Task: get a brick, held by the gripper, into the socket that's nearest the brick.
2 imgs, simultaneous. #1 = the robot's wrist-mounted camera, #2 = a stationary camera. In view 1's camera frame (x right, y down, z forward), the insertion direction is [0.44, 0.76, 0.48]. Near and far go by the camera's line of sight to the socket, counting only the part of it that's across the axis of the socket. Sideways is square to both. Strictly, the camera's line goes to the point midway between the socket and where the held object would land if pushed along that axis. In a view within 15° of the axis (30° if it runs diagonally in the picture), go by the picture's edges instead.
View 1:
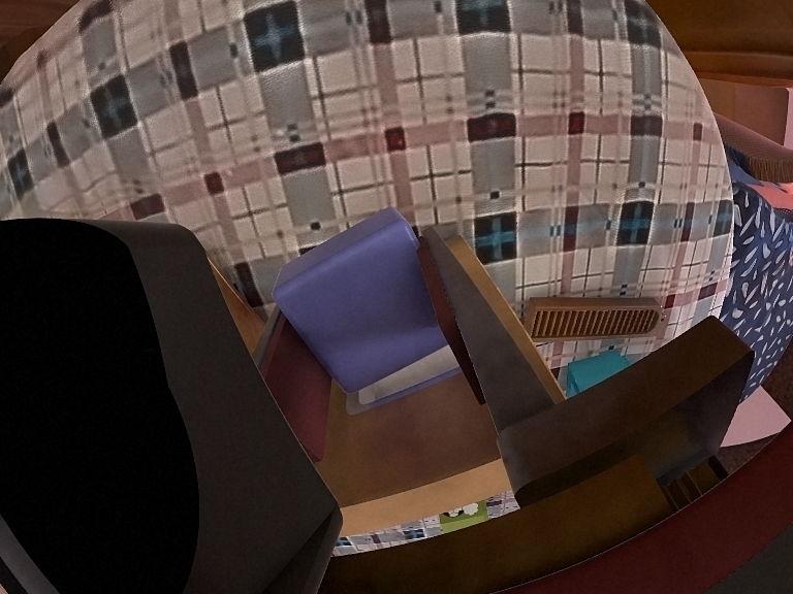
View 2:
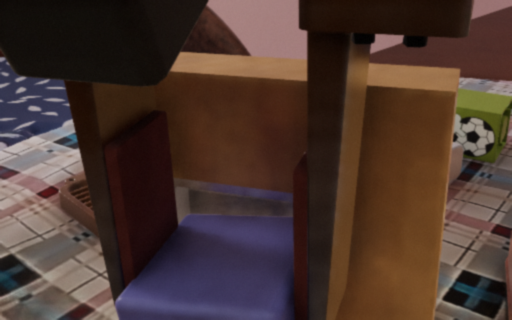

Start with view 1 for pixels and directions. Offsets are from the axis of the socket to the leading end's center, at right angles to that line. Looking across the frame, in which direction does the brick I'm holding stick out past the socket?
To the left.
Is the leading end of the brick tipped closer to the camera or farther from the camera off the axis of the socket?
Closer
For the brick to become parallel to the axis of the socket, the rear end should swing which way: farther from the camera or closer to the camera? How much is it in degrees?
2° closer
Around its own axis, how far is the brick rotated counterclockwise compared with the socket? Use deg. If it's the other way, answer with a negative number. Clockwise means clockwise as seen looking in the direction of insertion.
+7
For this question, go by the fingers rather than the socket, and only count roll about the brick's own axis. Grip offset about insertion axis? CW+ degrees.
-8°
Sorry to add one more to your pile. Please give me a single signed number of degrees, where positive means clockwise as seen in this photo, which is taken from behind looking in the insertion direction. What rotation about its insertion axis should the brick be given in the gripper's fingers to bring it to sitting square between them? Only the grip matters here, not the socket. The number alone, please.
8
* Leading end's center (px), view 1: [399, 352]
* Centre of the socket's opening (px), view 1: [420, 353]
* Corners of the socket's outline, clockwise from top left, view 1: [359, 355], [474, 304], [496, 349], [358, 406]
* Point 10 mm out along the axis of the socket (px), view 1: [406, 331]
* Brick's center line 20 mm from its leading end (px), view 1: [369, 302]
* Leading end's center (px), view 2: [258, 244]
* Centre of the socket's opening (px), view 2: [245, 235]
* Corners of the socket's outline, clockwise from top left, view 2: [169, 185], [325, 206], [324, 287], [177, 261]
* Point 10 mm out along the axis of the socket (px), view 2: [232, 254]
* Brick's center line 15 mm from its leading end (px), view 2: [238, 277]
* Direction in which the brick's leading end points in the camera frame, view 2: [0.33, -0.43, 0.84]
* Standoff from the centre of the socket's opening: 4.5 mm
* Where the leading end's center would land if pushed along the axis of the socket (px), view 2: [263, 235]
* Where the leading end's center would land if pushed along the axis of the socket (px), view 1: [405, 361]
